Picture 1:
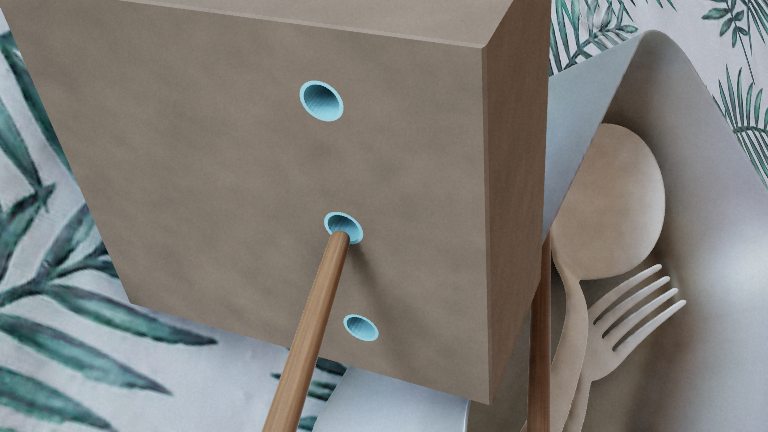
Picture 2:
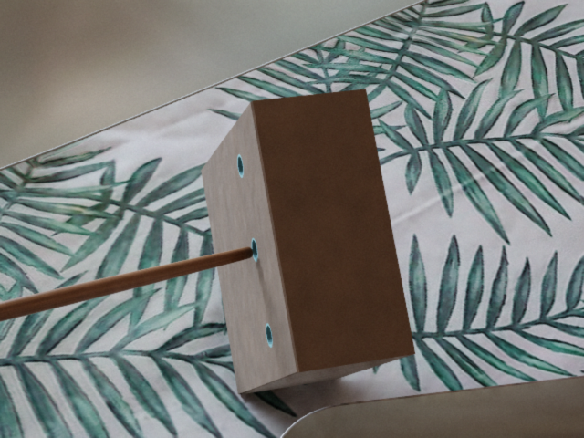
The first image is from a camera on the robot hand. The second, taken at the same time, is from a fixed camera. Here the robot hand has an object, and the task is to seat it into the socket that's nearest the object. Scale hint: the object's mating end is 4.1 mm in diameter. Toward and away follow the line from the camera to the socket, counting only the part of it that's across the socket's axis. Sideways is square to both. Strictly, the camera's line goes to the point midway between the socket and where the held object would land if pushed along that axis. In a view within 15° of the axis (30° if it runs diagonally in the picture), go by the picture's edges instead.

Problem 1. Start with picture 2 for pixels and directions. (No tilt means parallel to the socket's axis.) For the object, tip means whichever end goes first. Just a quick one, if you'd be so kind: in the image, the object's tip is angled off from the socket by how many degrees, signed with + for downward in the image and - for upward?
-5°
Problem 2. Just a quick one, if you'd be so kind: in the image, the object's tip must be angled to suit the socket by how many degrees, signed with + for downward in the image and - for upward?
+5°
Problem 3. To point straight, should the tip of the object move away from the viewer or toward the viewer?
toward
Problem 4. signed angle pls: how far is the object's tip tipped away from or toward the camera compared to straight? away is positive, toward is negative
+11°
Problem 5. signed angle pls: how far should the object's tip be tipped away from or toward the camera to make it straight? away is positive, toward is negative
-11°
